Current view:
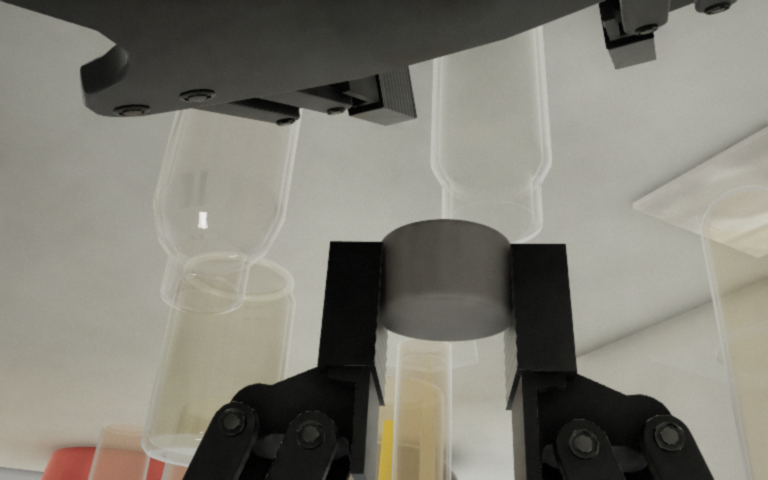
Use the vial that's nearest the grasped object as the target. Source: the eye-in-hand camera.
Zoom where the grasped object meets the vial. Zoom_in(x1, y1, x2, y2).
zoom_in(280, 110, 550, 380)
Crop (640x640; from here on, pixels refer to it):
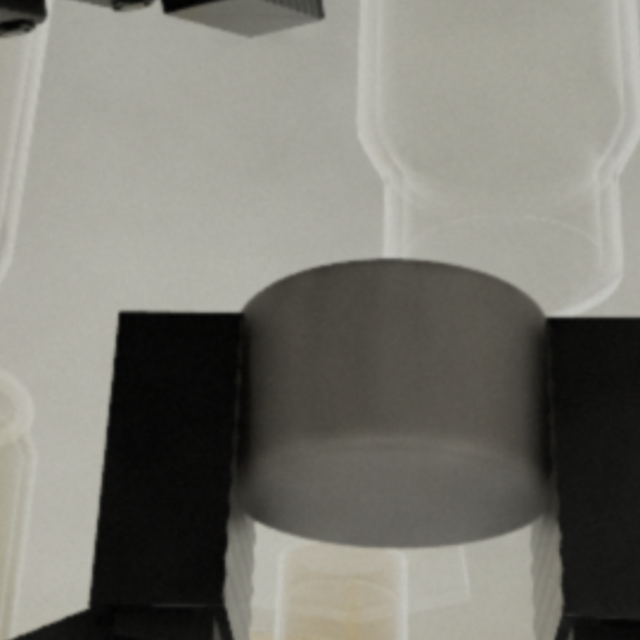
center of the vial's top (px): (503, 291)
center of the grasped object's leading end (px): (391, 325)
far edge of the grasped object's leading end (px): (396, 387)
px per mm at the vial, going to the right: 14.9
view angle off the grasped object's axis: 65 deg
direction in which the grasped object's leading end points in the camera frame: [0.05, -0.90, 0.43]
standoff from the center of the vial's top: 0.0047 m
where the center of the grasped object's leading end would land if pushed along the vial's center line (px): (391, 263)
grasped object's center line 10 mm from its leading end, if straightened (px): (389, 467)
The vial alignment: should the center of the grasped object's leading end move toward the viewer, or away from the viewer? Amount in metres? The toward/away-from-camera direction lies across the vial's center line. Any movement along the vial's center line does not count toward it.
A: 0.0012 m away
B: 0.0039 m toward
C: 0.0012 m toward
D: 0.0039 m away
D
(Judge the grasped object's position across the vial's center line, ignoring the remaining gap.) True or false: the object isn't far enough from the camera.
True
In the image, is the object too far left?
Yes
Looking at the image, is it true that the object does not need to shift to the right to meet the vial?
No
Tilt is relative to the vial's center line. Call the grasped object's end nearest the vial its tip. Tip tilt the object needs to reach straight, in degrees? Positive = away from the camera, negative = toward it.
+3°
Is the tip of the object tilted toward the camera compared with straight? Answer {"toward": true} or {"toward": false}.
{"toward": true}
